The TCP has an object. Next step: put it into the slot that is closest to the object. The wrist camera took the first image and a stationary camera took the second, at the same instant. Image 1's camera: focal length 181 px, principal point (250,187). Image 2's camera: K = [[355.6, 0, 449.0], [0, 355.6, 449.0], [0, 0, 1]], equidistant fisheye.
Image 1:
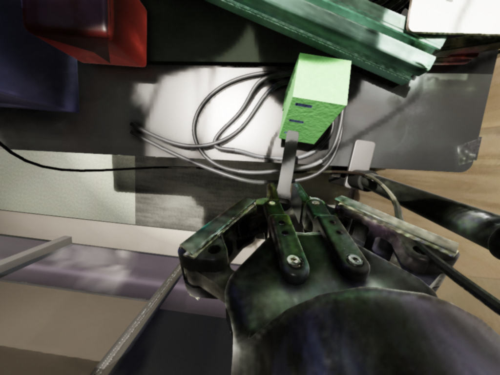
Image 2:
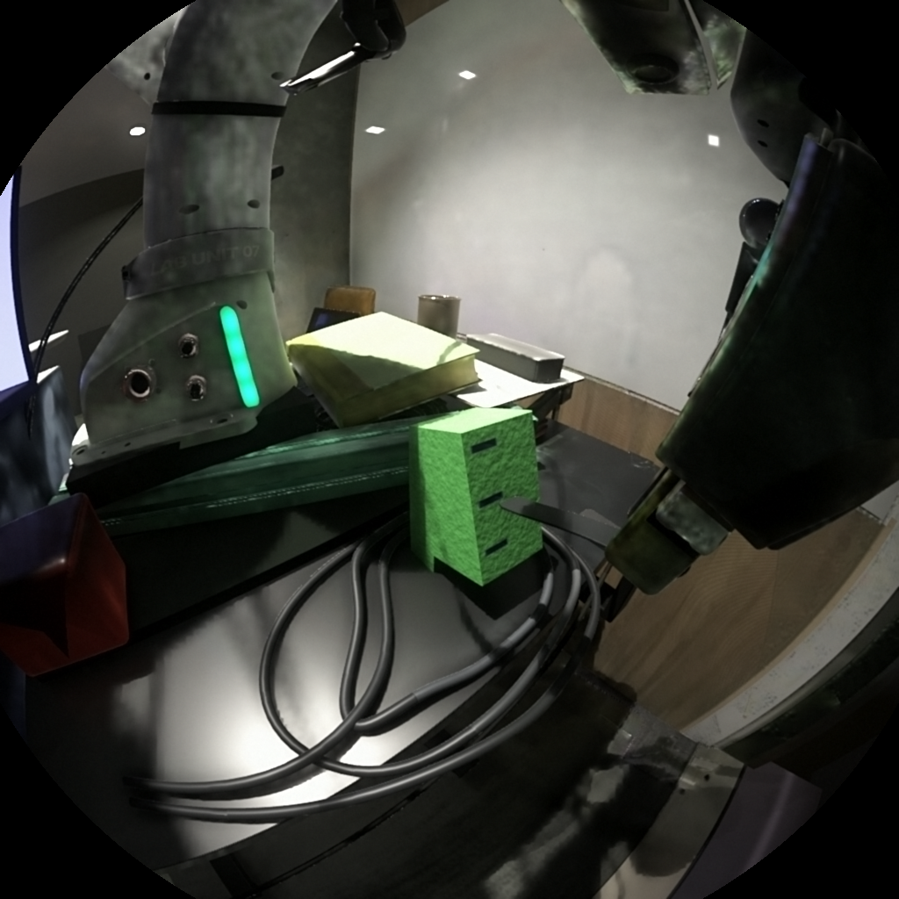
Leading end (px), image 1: (293,130)
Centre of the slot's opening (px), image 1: (296,121)
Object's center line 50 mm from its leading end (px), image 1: (285,178)
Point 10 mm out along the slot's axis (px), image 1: (294,129)
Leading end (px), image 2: (507,500)
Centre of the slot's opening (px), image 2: (491,499)
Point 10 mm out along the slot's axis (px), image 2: (505,504)
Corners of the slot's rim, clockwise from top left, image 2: (479,501), (501,491), (502,497), (480,508)
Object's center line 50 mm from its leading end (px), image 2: (605,538)
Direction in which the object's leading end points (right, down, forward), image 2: [-0.58, -0.18, 0.79]
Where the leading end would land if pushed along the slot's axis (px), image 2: (486,494)
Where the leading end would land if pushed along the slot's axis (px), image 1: (295,119)
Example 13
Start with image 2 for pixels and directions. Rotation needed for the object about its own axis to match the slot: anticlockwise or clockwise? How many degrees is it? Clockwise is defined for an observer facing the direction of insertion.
Anticlockwise, 2°
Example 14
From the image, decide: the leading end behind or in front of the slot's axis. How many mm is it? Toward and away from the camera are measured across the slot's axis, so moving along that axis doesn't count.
In front, 3.8 mm
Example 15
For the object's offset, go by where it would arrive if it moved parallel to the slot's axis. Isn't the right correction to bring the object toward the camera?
No
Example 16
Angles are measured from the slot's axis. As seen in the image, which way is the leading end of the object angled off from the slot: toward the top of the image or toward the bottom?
top
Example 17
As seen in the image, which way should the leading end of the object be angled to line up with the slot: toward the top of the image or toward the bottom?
bottom
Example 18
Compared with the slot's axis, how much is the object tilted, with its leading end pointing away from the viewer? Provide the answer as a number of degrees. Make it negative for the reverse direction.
-2
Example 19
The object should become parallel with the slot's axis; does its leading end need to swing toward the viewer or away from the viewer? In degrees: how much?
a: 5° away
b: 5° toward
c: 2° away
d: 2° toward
c
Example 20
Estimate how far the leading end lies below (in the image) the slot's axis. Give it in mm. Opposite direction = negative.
-1.9
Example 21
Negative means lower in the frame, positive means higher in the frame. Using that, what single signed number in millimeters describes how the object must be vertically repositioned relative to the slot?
-1.9 mm
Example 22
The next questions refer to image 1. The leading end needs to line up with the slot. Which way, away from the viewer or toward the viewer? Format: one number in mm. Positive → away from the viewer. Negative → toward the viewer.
+3.9
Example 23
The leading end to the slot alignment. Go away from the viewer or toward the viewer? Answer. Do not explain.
Away
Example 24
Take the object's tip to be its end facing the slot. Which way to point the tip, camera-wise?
Away from the camera.
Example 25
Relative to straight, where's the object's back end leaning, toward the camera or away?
It's leaning away from the camera.
